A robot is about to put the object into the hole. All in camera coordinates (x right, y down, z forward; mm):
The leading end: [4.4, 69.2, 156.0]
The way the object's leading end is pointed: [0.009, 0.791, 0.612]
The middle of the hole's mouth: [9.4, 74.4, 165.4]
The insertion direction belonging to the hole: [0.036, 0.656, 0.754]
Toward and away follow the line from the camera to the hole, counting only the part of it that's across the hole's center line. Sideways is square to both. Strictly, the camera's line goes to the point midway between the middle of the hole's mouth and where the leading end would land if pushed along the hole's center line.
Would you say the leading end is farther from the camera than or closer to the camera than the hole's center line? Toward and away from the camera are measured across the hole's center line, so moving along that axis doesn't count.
closer
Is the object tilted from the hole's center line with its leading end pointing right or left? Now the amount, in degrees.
1° left
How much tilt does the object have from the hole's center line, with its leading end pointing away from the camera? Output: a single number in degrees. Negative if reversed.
-11
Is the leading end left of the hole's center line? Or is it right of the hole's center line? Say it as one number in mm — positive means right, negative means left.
-4.6
